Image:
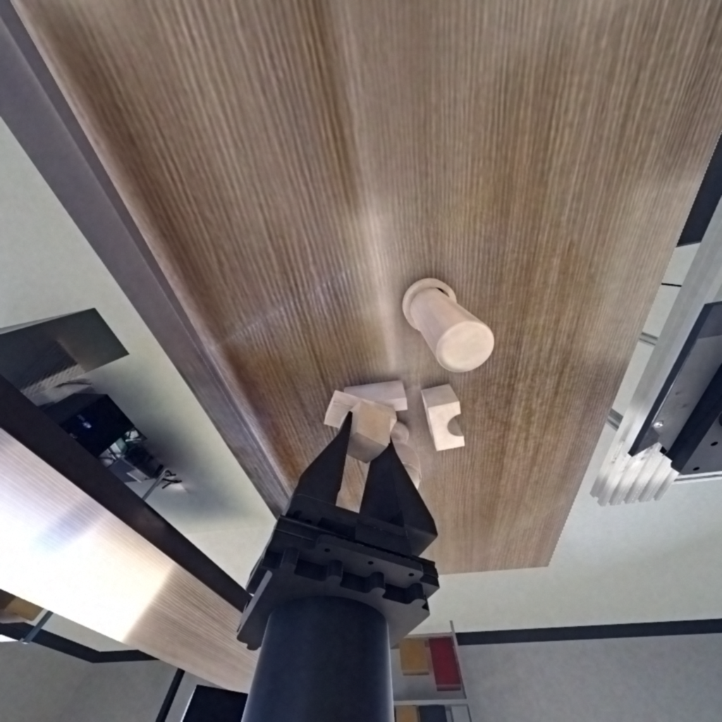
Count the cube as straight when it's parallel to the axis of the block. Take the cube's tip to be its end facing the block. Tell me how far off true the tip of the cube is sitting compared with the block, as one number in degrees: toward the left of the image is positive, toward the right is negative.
-7°

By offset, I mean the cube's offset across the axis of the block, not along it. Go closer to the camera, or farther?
Farther.

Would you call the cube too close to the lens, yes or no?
Yes

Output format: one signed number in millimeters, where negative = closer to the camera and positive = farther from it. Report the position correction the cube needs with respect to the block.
14

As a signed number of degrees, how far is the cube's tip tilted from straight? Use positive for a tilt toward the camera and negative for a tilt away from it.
+6°

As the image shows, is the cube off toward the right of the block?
Yes

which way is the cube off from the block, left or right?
right

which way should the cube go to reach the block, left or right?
left

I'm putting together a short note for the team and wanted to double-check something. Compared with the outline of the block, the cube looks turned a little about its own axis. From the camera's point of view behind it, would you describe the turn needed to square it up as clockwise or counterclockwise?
Counterclockwise
